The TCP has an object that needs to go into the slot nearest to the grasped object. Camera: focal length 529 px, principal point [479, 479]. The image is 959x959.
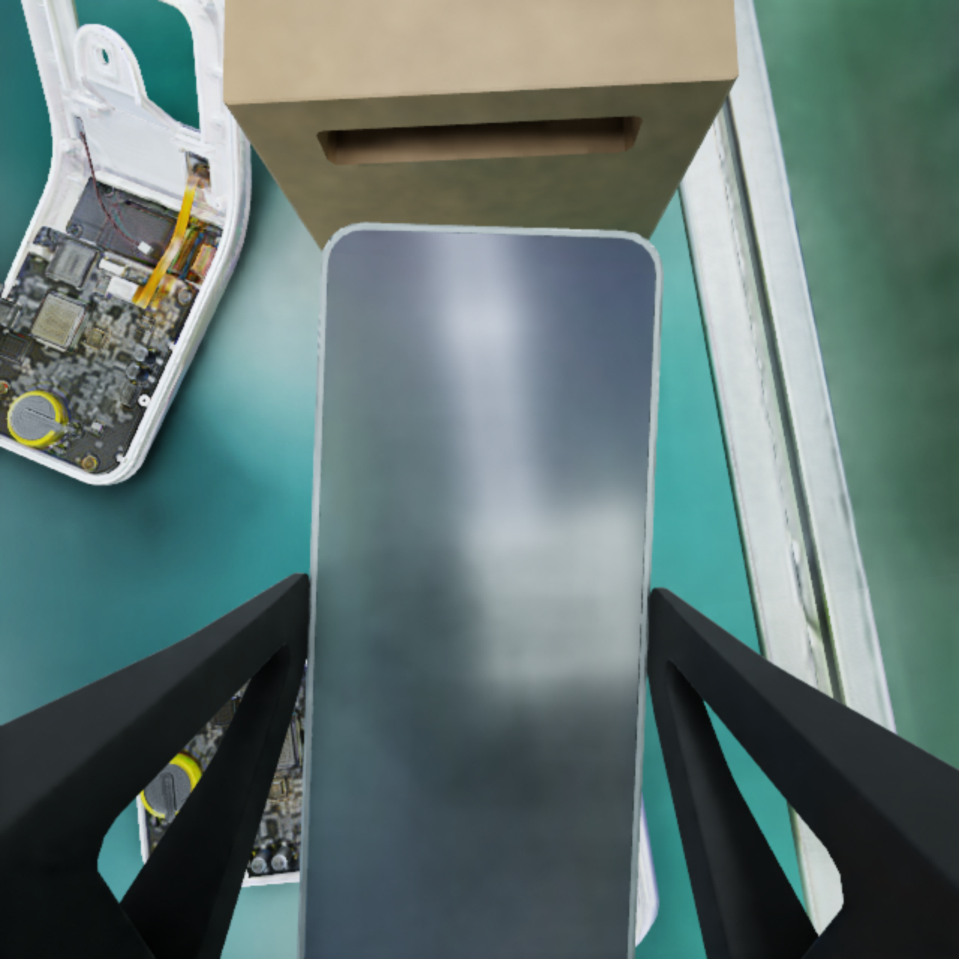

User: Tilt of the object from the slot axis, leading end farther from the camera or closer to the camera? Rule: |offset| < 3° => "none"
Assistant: closer

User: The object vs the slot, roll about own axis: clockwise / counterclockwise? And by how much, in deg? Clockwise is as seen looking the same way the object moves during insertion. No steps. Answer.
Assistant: clockwise, 1°

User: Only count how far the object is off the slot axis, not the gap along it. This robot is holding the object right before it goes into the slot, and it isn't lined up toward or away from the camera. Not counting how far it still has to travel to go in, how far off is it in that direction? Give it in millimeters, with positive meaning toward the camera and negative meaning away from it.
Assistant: +8.3 mm

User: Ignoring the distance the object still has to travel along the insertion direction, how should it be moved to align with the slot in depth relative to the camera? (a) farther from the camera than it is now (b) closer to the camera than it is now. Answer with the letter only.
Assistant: a

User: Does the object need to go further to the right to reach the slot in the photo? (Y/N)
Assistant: N
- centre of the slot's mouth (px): [478, 141]
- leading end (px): [492, 234]
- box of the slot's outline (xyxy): [314, 115, 644, 165]
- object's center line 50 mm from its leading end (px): [483, 463]
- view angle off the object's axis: 66°
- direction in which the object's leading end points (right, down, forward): [0.04, -1.00, -0.01]
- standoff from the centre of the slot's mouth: 27.7 mm
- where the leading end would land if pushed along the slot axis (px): [489, 114]
